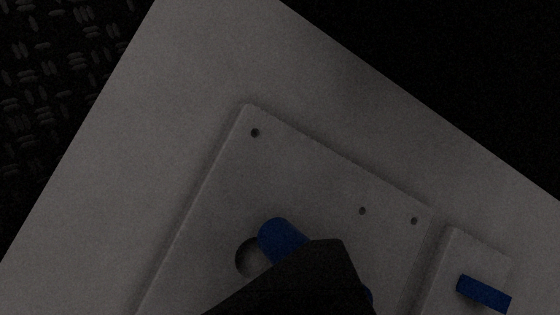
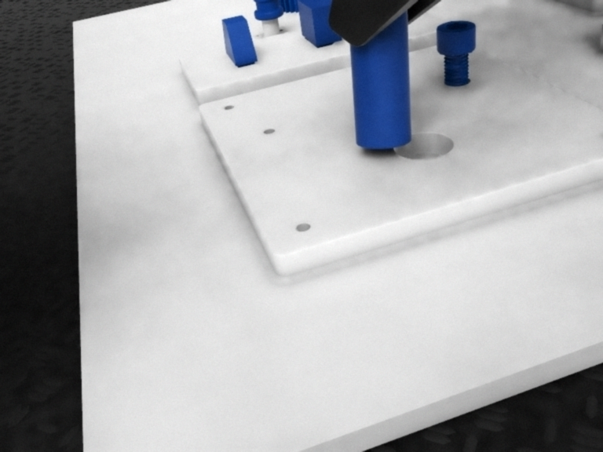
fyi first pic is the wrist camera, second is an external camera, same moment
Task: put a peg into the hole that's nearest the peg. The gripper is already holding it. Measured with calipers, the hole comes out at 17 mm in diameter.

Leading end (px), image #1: x=274, y=235
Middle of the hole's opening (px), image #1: x=256, y=258
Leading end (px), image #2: x=383, y=142
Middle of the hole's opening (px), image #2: x=423, y=145
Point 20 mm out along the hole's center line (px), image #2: x=420, y=80
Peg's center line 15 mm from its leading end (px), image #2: x=381, y=90
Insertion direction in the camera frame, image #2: [0.14, 0.83, 0.54]
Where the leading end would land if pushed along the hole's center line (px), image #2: x=384, y=153
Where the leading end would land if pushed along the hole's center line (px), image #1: x=272, y=233
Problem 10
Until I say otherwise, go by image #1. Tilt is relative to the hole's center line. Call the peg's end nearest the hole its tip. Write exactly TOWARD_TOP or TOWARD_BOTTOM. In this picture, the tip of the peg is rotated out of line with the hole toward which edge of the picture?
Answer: TOWARD_TOP
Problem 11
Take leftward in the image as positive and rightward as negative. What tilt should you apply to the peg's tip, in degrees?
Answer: -6.8°
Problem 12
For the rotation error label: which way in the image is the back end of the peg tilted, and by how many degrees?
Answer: Right, 6.8°
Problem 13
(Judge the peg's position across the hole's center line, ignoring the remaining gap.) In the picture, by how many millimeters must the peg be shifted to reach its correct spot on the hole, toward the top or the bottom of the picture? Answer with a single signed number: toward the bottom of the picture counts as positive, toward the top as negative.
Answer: +9.6 mm
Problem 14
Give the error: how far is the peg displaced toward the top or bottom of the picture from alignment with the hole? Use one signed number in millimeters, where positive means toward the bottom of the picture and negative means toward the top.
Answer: -9.6 mm
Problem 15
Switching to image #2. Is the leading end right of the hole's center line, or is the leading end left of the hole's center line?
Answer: Left
